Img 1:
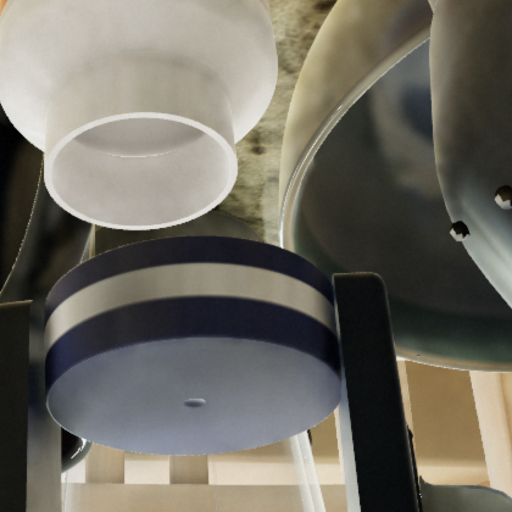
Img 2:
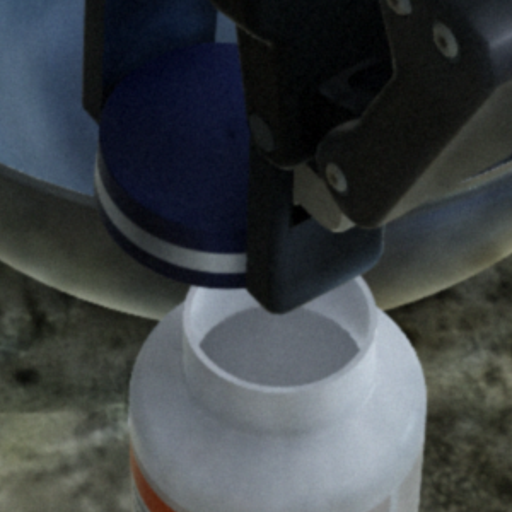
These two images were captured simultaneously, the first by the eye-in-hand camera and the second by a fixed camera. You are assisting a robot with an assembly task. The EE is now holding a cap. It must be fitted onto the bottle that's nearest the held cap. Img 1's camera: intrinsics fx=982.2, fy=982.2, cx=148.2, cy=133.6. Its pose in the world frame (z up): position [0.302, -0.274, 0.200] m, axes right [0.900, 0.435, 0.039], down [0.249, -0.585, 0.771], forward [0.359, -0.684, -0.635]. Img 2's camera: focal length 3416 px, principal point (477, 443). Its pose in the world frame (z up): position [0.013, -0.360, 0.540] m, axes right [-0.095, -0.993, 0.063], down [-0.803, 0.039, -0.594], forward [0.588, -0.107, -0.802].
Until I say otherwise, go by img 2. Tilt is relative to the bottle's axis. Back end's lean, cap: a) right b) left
a

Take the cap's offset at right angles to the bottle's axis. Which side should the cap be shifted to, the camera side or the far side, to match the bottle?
The camera side, 1.3 mm.

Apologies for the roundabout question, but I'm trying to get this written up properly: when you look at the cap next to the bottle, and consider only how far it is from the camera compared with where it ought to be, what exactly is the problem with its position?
It's too far from the camera

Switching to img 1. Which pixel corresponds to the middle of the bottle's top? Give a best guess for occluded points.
(141, 175)

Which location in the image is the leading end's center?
(189, 310)

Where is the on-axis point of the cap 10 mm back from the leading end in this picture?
(193, 378)

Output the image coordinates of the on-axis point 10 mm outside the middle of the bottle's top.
(143, 226)

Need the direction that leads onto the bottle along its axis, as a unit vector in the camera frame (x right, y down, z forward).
[-0.04, -0.77, 0.64]

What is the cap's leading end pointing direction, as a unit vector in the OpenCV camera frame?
[-0.03, -0.79, 0.61]

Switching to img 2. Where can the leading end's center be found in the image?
(222, 191)

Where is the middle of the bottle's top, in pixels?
(280, 316)

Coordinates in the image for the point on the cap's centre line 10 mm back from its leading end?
(225, 148)

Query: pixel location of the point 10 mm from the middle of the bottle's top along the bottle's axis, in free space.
(281, 277)

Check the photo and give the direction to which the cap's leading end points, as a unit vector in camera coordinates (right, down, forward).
[-0.09, 0.59, 0.80]

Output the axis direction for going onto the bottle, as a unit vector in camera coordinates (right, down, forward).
[-0.06, 0.59, 0.80]

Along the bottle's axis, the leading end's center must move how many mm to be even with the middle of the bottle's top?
29.3 mm

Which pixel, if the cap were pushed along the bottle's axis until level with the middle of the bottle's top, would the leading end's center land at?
(222, 309)

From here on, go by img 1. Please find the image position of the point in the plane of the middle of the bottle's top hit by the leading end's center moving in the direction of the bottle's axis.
(177, 145)

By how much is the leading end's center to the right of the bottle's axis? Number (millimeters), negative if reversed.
6.1

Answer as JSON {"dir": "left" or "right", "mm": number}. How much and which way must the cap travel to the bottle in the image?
{"dir": "left", "mm": 6.1}

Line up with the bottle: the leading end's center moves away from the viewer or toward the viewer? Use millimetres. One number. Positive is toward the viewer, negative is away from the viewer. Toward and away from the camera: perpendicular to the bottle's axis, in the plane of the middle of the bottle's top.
-7.3
